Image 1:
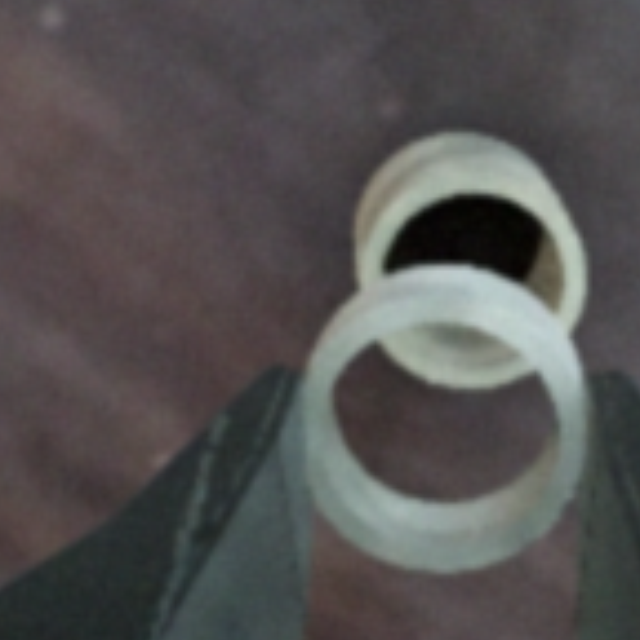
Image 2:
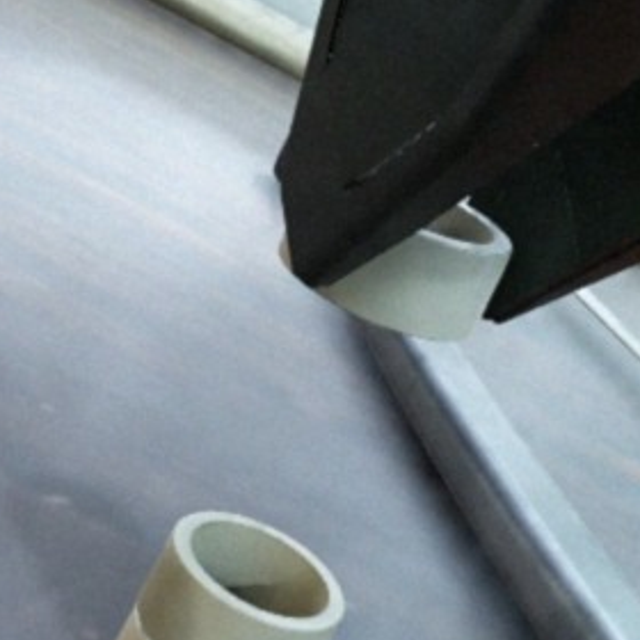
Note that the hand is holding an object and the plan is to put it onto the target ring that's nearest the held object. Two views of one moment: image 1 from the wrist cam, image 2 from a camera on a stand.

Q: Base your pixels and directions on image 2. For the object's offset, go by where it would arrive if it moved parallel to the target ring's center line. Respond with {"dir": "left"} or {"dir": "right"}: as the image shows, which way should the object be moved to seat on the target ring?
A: {"dir": "right"}

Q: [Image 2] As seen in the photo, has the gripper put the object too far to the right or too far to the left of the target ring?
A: It has put it too far to the left.

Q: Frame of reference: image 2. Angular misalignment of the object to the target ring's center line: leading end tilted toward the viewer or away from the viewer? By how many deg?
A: Away, 2.1°

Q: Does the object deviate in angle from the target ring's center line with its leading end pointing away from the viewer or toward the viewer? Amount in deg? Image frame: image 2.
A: Away, 2.1°

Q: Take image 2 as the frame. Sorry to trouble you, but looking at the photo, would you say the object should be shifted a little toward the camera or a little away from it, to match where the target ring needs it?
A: away

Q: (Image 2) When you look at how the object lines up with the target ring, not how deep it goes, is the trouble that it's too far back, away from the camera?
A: No

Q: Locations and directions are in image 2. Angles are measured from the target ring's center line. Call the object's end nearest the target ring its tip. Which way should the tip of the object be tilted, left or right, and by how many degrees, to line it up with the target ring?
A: Left, 4.8 degrees

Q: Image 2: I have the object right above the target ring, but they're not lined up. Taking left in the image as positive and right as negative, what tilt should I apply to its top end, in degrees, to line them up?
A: -4.8°
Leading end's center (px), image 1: [445, 398]
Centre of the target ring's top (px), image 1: [473, 281]
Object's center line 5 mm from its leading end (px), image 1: [442, 418]
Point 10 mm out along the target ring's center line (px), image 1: [480, 312]
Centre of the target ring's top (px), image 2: [260, 567]
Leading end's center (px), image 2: [376, 289]
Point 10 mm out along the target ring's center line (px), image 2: [300, 495]
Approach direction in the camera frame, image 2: [-0.46, 0.81, 0.36]
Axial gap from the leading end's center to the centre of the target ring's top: 3.5 cm
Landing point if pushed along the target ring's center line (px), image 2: [228, 562]
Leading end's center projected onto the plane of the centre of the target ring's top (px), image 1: [426, 277]

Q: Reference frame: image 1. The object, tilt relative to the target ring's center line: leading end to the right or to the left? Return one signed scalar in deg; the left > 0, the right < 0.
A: -4.5

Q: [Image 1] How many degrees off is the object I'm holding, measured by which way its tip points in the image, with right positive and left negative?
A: 4.5°
